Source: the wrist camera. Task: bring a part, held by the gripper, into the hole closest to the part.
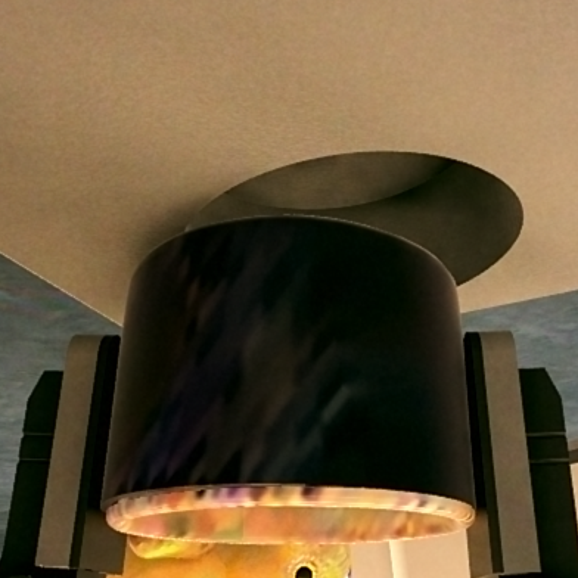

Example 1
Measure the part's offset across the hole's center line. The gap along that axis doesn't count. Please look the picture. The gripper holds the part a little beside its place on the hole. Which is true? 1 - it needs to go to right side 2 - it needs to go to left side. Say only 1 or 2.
1
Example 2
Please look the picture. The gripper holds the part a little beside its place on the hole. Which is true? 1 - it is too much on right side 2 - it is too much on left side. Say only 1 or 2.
2
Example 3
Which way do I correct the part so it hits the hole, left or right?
right
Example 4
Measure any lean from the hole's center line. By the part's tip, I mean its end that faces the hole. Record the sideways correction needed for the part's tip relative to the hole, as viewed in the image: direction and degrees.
Left, 6°
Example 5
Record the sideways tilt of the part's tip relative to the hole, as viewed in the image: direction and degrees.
Right, 6°
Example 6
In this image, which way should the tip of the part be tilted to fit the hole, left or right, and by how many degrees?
Left, 6 degrees
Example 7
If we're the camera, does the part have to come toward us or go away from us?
toward us
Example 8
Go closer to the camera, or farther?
Closer.
